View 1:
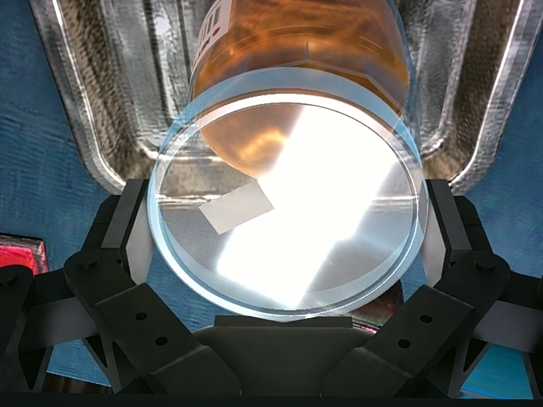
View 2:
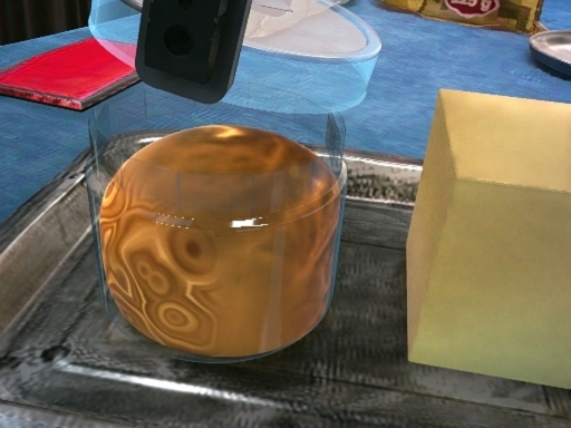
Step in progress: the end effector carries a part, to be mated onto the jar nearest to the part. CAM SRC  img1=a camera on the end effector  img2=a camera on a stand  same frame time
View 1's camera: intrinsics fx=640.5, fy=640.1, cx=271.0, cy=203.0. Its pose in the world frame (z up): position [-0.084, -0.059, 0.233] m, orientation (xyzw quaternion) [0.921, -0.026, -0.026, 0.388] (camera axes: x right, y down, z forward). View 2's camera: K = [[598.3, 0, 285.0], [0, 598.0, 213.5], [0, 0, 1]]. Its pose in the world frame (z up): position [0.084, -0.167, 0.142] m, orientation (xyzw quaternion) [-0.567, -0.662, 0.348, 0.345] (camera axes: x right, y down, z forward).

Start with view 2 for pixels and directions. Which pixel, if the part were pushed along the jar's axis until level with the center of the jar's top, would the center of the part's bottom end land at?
[233, 115]
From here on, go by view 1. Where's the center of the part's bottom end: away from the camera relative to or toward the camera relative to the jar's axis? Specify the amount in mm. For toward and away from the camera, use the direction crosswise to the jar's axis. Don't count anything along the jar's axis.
toward, 3.4 mm
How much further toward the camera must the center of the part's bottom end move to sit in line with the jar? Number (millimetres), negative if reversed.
-3.4
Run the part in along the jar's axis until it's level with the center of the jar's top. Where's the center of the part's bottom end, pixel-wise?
[288, 148]
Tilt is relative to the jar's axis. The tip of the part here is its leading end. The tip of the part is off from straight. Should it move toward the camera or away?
toward
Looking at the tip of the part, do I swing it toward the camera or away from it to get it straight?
Toward
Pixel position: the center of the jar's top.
[302, 156]
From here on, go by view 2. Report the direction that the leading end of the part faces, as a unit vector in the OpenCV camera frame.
[-0.27, 0.81, 0.52]
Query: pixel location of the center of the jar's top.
[219, 119]
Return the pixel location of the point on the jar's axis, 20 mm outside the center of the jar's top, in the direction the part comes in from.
[219, 56]
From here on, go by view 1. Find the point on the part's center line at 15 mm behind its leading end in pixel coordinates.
[286, 221]
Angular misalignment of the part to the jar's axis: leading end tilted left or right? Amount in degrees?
right, 0.7°
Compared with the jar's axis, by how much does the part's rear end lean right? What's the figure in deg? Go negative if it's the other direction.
-0.7
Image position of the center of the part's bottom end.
[287, 193]
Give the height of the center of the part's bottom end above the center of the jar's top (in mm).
21.4 mm
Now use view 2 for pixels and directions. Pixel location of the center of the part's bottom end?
[234, 48]
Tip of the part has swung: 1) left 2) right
1
